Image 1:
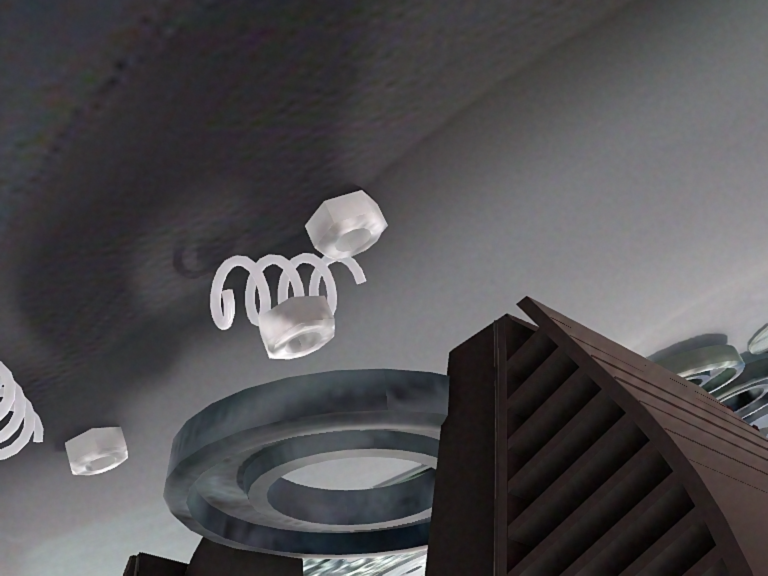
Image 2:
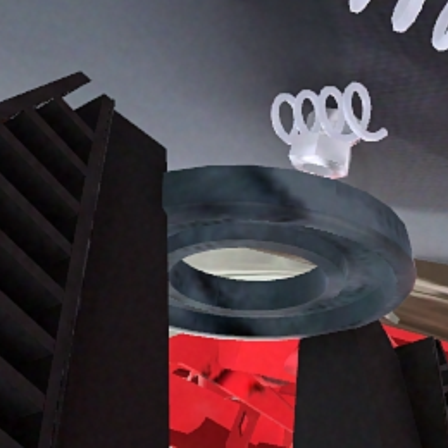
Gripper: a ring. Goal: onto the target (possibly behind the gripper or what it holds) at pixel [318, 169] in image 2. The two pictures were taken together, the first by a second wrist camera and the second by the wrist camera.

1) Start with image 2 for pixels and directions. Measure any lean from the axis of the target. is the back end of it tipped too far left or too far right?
right
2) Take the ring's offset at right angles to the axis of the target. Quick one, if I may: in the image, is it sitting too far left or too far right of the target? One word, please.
left
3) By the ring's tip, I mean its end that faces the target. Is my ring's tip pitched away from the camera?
Yes.
